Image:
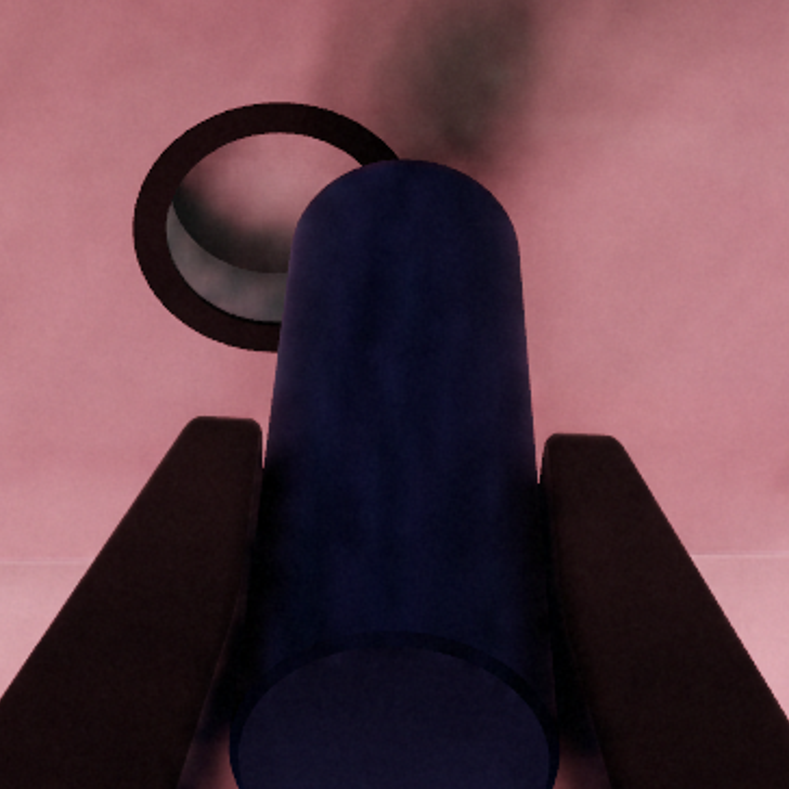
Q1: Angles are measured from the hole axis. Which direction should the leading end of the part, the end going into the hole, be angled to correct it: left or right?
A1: left
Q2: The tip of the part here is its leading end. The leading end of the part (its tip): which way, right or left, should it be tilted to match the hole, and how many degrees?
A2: Left, 5°
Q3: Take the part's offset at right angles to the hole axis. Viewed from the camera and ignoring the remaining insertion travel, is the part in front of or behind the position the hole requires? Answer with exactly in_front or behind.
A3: in_front
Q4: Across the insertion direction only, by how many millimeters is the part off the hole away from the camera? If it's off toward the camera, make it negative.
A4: -2.5 mm
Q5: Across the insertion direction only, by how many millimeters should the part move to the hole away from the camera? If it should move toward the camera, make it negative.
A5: +2.5 mm
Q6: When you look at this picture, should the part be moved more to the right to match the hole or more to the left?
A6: left
